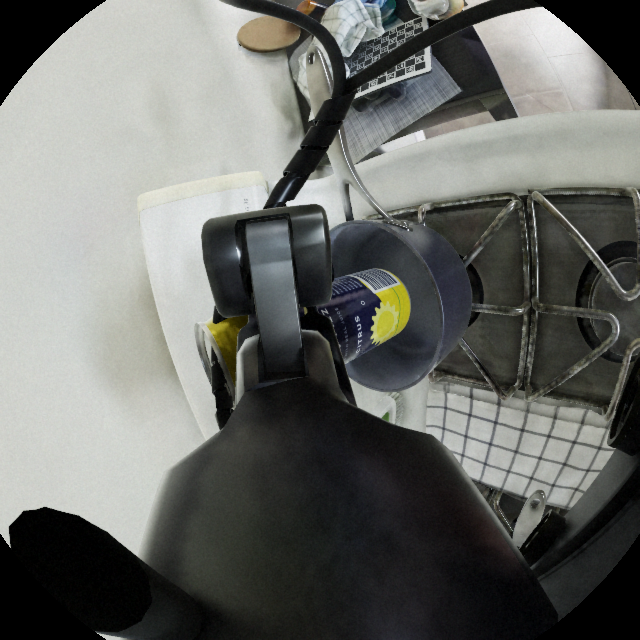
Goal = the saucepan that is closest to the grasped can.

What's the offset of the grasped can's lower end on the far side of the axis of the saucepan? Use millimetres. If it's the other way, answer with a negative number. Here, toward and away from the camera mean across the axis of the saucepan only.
-34.3
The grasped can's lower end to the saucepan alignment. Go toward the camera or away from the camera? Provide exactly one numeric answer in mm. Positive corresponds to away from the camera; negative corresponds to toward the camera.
34.3
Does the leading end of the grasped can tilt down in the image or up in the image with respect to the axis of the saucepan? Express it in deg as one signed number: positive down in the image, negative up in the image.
0
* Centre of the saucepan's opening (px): [361, 311]
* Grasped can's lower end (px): [386, 300]
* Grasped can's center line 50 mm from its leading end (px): [343, 318]
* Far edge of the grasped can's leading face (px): [366, 308]
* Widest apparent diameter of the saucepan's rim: 171 px
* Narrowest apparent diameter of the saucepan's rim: 124 px
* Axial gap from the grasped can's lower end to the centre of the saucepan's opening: 1.4 mm
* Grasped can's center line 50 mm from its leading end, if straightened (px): [344, 318]
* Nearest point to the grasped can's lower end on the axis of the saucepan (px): [360, 311]
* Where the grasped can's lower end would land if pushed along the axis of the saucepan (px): [387, 300]
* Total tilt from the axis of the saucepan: 0 deg
